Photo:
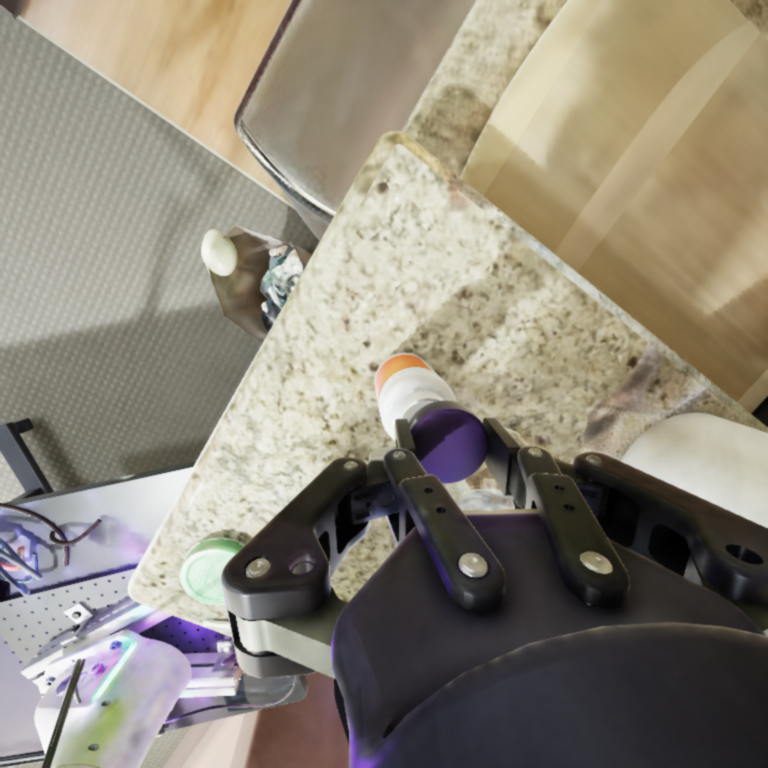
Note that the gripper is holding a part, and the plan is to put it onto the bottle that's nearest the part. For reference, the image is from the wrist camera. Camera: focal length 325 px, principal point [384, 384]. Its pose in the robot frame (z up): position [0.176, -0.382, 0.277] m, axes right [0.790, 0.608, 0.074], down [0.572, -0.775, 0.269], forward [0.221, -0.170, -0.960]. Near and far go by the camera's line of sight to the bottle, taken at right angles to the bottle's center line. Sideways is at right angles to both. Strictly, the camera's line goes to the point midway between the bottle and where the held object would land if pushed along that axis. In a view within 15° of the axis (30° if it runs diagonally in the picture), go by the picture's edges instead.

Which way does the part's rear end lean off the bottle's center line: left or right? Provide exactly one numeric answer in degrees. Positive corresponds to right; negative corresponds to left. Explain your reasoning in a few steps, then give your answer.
Leading end at [442, 435]
10 mm back along its center line: [446, 444]
If it were straight, that would be at [447, 444]
The difference has a component of 0.4 px left
At about 2.02 px/mm, that's 0.4 / 2.02 = 0.2 mm
Its rear end leans asin(0.2 / 10) = 1° that way, so its leading end points right
Answer: -1

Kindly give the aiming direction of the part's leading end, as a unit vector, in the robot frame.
[0.01, 0.02, -1.00]

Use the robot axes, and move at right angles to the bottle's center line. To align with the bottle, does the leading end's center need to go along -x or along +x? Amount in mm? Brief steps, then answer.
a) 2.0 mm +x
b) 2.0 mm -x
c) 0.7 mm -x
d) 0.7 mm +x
Move right ≈ -5.0 mm, along [0.40, 0.91, 0.00]
Move farther from the camera ≈ 0.0 mm, along [0.91, -0.40, 0.00]
x: -5.0 × 0.4 + 0.0 × 0.91 = -2.0 mm
Answer: b

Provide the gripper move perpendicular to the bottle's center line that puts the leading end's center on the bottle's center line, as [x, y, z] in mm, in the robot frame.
[-2.0, -4.6, 0.0]
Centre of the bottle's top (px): [426, 426]
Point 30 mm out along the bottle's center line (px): [438, 449]
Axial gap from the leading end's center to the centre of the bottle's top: 19.0 mm
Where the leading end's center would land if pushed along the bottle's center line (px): [434, 422]
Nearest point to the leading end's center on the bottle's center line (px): [433, 440]
